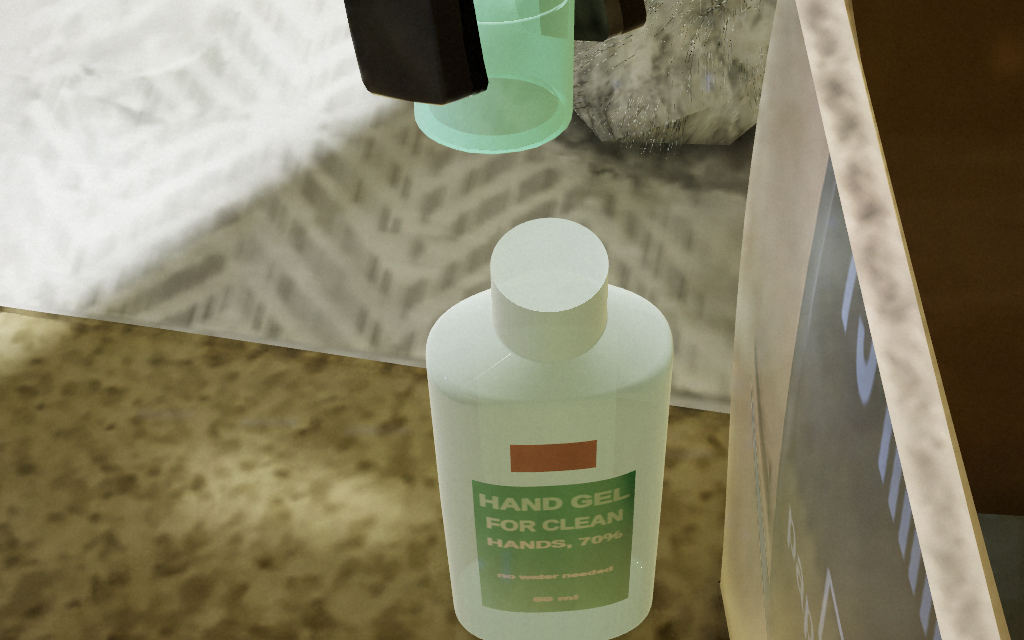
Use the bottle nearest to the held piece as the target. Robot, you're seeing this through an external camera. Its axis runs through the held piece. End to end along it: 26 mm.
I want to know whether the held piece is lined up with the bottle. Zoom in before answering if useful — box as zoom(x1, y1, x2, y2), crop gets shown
zoom(210, 0, 710, 500)
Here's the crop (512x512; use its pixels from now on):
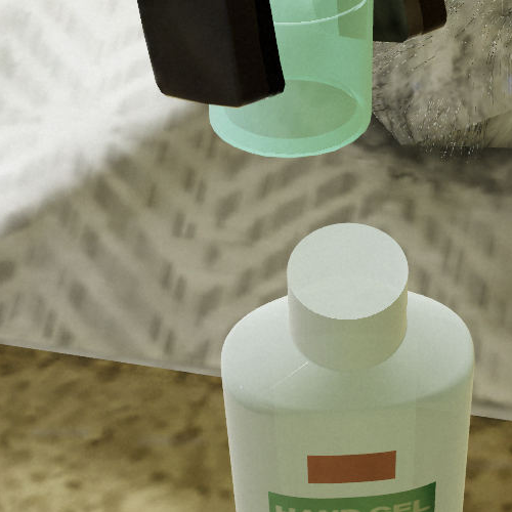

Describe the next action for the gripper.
Swing the held piece's tail end 18.6° to the near side, pivoting on its lower end. Shift the held piece 7.4 mm right and 9.5 mm to the near side. Then slide it straight on.

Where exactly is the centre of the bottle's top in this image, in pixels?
[347, 270]

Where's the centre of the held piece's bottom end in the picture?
[290, 117]

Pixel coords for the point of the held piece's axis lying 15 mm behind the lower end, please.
[289, 21]

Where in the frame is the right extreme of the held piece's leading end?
[371, 116]

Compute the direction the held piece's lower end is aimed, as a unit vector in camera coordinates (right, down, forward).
[0.00, 0.81, 0.59]

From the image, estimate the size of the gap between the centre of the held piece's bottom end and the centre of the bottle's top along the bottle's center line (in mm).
23.2 mm

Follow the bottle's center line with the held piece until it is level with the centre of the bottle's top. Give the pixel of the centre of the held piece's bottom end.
[295, 220]
